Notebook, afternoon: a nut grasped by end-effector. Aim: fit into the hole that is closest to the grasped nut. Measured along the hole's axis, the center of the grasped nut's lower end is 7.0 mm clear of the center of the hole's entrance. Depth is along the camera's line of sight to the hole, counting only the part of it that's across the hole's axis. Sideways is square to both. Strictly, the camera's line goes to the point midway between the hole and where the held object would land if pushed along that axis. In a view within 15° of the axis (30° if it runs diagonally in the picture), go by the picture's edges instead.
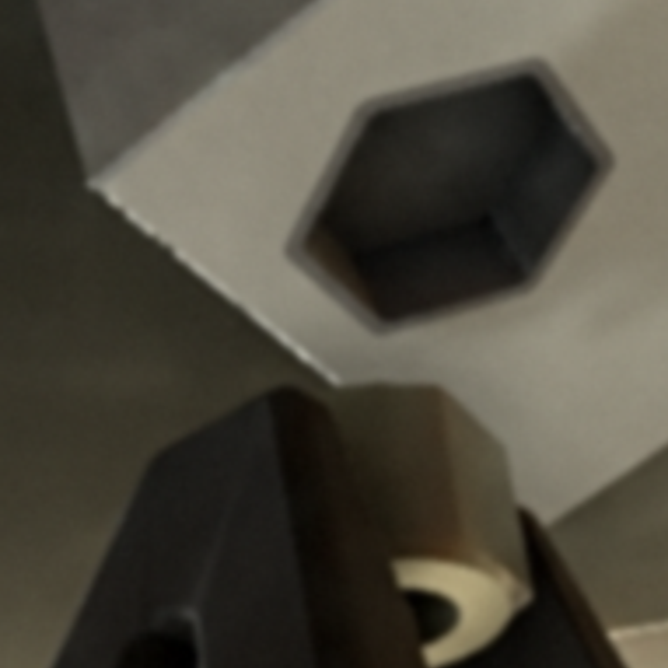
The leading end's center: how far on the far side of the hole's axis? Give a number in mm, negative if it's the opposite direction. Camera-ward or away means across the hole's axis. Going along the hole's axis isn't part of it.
10.9

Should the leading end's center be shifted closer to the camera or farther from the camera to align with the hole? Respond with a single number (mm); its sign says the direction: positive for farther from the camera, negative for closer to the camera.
-10.9

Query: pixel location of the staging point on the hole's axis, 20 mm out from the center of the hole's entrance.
(581,420)

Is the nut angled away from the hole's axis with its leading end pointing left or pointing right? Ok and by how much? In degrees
13.9° right

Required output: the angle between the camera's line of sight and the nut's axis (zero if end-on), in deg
56.4

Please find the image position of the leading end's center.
(365,454)

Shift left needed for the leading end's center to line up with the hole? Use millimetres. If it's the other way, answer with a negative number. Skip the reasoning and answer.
-13.1

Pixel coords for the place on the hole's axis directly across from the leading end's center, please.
(495,272)

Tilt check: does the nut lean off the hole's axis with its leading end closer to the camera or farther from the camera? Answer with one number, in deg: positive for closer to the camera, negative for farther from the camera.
0.9

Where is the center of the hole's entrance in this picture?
(455,205)

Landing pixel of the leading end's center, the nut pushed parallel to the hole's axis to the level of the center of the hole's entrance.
(335,384)

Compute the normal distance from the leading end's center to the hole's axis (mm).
17.1
